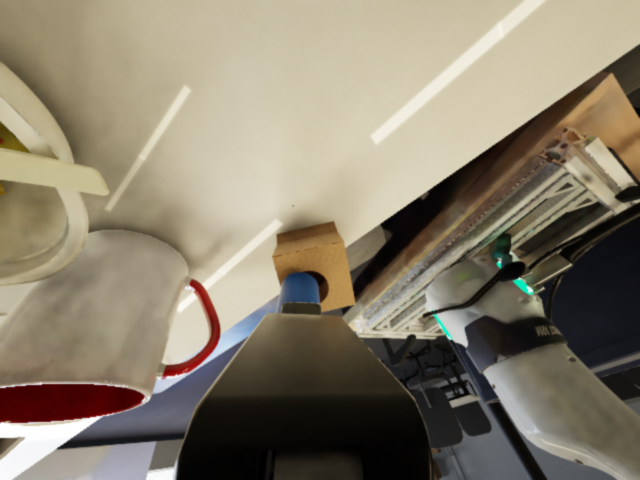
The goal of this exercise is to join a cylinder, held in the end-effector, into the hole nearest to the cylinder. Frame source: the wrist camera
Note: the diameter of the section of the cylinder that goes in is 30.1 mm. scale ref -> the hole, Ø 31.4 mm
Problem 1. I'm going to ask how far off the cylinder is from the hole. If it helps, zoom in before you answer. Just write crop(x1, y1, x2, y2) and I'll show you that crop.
crop(270, 230, 370, 330)
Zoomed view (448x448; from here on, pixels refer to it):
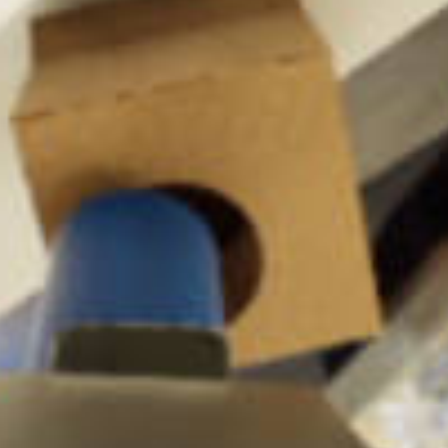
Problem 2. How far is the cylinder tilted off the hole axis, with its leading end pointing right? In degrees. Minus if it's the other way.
1
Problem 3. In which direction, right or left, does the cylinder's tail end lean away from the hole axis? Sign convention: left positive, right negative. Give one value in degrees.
1
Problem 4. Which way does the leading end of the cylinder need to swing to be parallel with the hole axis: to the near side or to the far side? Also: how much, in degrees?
far side, 4 degrees
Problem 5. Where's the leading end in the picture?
[134, 263]
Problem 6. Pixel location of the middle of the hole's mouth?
[177, 264]
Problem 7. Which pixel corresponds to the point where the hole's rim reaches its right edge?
[264, 261]
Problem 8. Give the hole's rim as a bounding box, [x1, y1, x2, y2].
[90, 182, 263, 341]
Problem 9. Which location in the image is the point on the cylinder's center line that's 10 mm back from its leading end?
[132, 294]
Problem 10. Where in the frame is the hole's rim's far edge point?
[177, 342]
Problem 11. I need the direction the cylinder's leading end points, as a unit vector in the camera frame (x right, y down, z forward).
[-0.05, -0.32, 0.95]
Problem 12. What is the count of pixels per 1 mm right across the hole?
5.6
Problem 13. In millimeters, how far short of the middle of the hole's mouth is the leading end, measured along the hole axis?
1.1 mm
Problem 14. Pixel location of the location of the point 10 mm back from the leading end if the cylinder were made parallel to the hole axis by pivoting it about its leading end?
[133, 291]
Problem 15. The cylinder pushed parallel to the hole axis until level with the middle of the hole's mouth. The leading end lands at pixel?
[134, 261]
